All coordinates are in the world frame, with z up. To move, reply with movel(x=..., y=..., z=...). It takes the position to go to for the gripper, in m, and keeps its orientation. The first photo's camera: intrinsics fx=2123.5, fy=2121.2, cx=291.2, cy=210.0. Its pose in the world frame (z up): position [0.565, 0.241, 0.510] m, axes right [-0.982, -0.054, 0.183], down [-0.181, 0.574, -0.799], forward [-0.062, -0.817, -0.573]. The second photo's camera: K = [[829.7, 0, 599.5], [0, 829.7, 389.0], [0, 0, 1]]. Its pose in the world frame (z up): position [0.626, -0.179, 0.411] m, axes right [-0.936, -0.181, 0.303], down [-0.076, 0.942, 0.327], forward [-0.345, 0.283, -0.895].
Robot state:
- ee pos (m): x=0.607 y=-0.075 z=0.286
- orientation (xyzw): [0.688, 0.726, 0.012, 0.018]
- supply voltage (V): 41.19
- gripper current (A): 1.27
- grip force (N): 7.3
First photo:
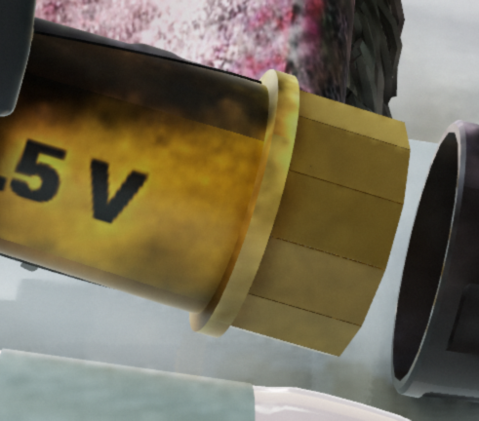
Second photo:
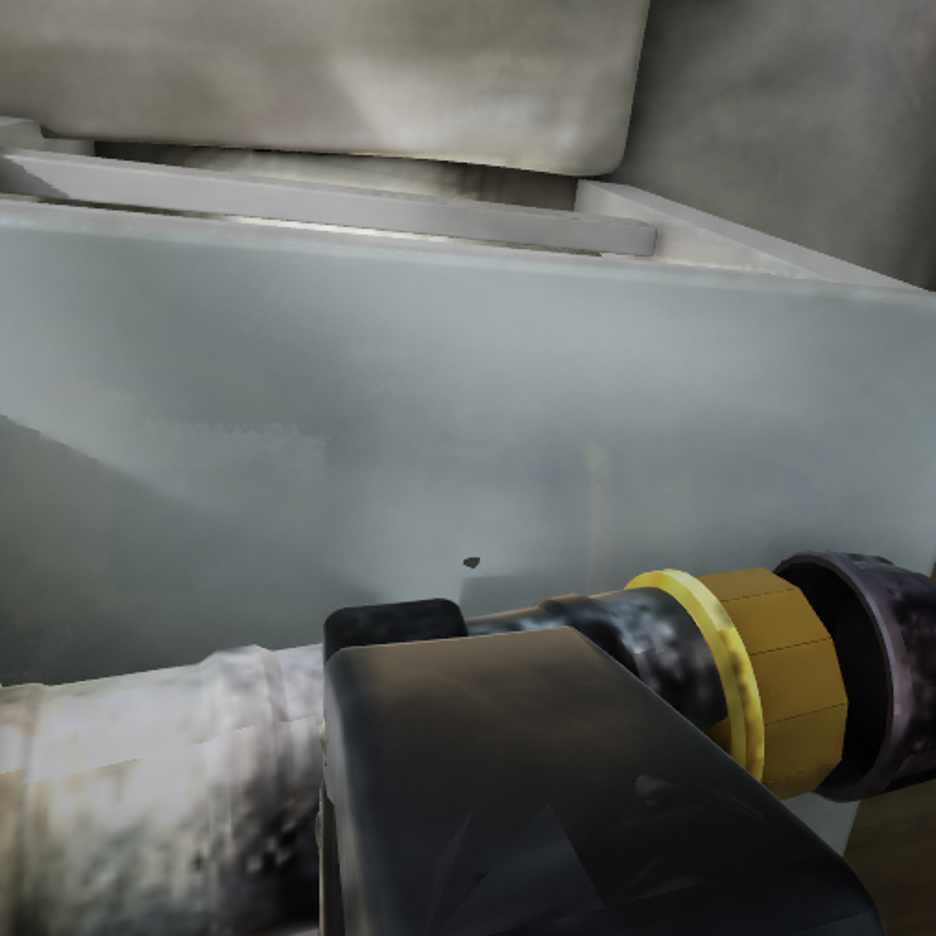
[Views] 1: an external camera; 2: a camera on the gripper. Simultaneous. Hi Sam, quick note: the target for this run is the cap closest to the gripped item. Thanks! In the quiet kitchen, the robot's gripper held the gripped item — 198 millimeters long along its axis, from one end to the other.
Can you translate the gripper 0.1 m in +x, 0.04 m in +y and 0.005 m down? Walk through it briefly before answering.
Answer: Now at x=0.607 y=-0.075 z=0.286
Move by x=0.100 y=0.040 z=-0.005
x: 0.607 + 0.100 = 0.707
y: -0.075 + 0.040 = -0.035
z: 0.286 - 0.005 = 0.281
=> movel(x=0.707, y=-0.035, z=0.281)
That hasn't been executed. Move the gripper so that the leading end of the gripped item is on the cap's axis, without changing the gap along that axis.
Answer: movel(x=0.607, y=-0.075, z=0.285)
